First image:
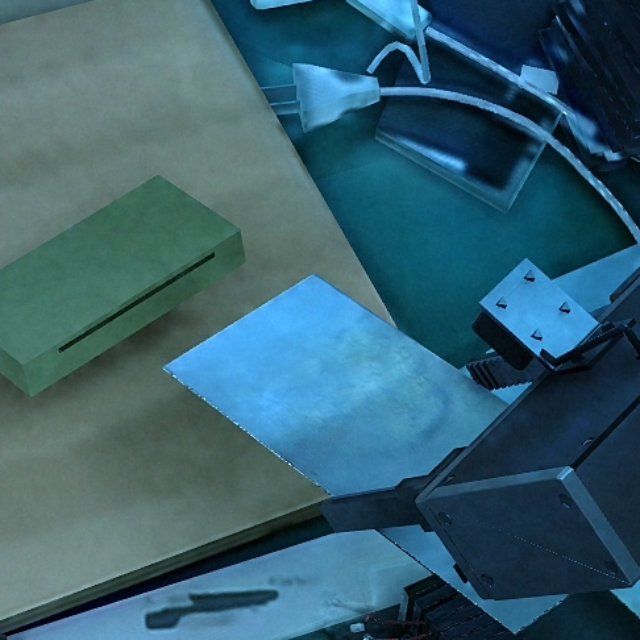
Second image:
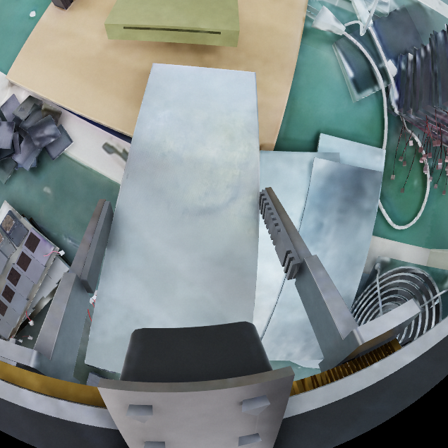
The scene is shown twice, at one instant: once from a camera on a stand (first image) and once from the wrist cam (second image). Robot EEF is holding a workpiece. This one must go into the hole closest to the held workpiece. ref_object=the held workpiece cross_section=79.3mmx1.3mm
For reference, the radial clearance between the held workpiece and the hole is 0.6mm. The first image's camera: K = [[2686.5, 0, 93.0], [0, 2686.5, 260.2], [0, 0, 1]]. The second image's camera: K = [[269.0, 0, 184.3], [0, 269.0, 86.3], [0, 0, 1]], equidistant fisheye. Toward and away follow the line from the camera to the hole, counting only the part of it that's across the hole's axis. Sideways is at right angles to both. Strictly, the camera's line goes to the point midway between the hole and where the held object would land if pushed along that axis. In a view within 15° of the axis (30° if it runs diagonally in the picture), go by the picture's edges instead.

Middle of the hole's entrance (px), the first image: [137, 301]
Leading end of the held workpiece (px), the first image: [239, 320]
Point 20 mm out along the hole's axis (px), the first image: [167, 323]
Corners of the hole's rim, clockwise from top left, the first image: [58, 348], [214, 251], [215, 256], [59, 353]
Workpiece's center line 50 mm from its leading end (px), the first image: [317, 376]
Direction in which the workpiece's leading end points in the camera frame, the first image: [-0.58, -0.42, 0.70]
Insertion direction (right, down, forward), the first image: [-0.58, -0.42, 0.69]
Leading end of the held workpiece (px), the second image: [204, 67]
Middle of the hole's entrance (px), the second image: [170, 29]
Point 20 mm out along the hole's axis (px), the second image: [166, 46]
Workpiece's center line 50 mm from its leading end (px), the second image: [198, 123]
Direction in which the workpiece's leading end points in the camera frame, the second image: [0.12, -0.76, 0.64]
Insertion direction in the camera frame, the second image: [0.12, -0.76, 0.63]
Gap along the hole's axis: 27 mm
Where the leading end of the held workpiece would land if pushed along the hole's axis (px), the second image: [206, 44]
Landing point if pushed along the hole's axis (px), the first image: [198, 291]
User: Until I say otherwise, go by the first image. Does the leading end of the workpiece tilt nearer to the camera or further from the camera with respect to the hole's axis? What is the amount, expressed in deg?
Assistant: 0°
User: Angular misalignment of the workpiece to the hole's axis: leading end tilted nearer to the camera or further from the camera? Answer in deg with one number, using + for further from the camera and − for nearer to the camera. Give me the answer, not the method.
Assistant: 0
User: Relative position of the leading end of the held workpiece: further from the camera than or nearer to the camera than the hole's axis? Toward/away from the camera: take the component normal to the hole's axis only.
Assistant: Further
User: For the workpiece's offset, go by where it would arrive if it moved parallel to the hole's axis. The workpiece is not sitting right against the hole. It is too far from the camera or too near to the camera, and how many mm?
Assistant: Too far from the camera, by 26 mm.
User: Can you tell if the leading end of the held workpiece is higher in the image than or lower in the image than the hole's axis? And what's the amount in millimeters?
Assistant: Higher, 18 mm
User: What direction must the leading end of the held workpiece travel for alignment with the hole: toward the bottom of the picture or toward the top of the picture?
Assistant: Down
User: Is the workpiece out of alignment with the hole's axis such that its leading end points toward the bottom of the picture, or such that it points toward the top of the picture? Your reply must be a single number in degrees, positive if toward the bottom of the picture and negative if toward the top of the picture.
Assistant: 0
